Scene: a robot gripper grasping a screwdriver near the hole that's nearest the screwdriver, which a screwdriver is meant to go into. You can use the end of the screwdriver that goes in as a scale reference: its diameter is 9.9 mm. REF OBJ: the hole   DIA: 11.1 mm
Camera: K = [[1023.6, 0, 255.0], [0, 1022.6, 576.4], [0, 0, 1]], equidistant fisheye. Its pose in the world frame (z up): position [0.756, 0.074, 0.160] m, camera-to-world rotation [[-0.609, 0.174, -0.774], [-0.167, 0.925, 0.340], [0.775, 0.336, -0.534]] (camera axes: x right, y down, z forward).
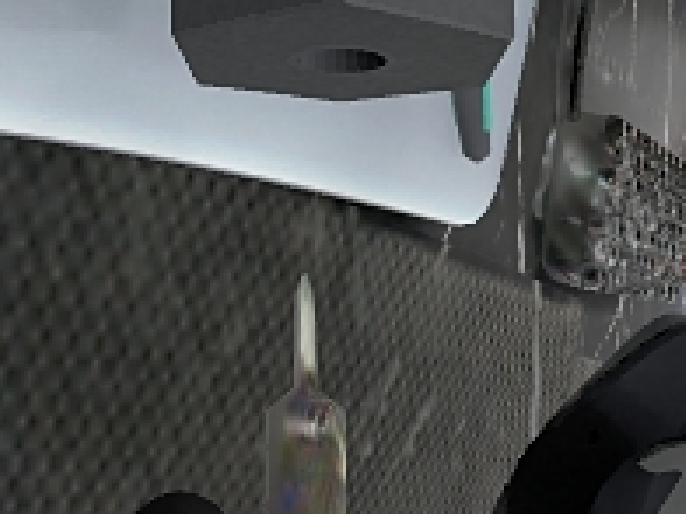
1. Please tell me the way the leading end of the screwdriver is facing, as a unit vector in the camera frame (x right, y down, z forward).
[0.00, -1.00, 0.07]
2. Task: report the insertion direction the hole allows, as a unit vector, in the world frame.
[0.00, -0.98, -0.21]
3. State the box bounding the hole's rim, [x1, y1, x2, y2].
[298, 48, 387, 72]
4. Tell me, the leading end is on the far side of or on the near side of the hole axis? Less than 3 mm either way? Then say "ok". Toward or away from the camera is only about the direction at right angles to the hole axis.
Far side
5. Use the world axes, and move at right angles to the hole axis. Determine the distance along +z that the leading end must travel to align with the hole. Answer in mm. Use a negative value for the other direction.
+6.6
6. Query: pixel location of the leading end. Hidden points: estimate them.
(304, 271)
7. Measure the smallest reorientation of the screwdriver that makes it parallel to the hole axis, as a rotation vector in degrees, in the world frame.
[-10, -3, 13]
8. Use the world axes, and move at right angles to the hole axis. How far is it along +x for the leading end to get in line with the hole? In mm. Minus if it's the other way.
+1.3
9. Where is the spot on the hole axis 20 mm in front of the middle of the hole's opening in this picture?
(343, 213)
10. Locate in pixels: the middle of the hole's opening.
(342, 61)
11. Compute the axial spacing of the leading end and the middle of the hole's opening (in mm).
26.9 mm
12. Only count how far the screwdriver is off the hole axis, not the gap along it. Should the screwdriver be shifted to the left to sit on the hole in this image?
No
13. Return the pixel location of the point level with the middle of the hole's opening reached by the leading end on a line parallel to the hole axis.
(304, 71)
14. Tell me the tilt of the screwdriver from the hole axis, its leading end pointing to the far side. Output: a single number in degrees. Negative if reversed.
+16.5
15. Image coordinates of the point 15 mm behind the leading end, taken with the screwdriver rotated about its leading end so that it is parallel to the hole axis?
(304, 386)
